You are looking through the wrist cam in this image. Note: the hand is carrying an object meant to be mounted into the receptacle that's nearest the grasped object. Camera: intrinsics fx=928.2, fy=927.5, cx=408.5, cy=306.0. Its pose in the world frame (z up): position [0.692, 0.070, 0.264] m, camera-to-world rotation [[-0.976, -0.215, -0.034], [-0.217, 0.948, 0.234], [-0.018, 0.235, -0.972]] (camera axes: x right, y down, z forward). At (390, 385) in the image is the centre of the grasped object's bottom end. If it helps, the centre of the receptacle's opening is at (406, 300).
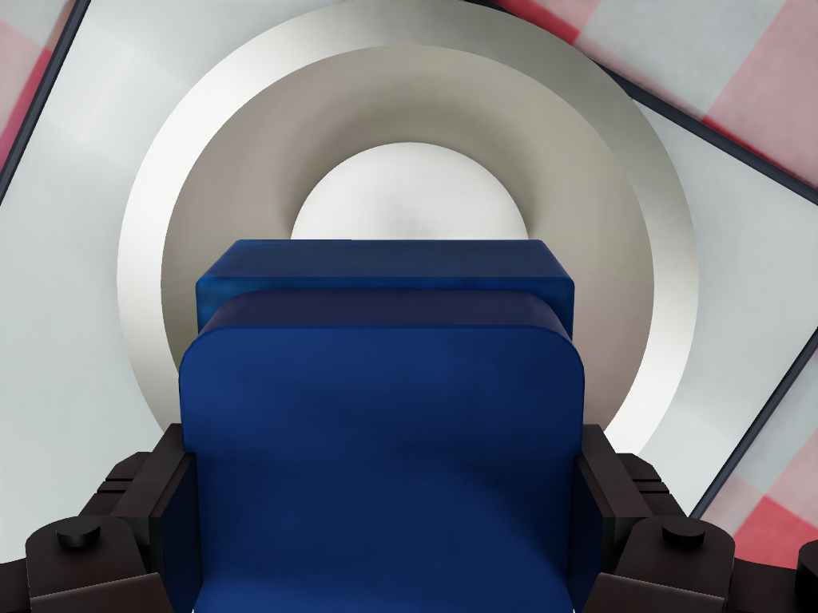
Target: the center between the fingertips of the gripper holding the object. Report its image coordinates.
(386, 483)
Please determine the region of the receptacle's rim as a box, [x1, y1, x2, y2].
[161, 46, 650, 523]
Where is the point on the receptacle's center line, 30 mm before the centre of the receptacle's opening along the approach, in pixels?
(403, 334)
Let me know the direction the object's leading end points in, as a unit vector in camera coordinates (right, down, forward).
[0.00, -0.25, 0.97]
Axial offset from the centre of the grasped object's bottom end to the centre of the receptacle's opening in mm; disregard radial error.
Unclear from nearly end-on: about 6 to 29 mm. A look from the side would settle it.
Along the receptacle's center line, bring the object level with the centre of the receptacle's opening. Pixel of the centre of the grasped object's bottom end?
(393, 353)
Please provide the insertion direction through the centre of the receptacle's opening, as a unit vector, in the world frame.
[0.00, 0.00, -1.00]
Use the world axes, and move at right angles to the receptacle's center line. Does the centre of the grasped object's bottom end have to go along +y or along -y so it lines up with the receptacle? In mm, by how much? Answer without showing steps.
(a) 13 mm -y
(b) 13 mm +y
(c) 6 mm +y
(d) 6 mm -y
a
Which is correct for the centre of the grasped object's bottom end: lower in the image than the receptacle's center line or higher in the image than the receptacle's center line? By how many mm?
lower, 13 mm
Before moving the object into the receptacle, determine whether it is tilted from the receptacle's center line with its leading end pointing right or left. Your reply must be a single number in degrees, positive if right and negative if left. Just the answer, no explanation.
-1
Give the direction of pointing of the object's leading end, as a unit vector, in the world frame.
[0.02, -0.01, -1.00]
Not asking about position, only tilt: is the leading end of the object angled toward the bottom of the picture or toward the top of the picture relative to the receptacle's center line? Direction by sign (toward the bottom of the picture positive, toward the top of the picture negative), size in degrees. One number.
-1
